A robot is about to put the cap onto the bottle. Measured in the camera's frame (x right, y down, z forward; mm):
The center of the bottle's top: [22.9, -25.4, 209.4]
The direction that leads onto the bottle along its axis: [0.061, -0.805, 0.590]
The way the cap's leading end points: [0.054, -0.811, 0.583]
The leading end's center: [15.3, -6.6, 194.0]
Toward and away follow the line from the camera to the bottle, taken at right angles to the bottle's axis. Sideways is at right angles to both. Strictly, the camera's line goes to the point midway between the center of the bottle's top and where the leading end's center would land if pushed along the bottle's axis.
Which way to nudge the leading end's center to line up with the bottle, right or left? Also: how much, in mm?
right, 6 mm
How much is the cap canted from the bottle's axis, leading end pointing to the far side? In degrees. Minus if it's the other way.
-1
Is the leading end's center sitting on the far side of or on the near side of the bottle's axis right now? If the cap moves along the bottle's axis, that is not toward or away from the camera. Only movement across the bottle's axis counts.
near side
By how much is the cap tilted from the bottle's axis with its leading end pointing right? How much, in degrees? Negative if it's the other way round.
0
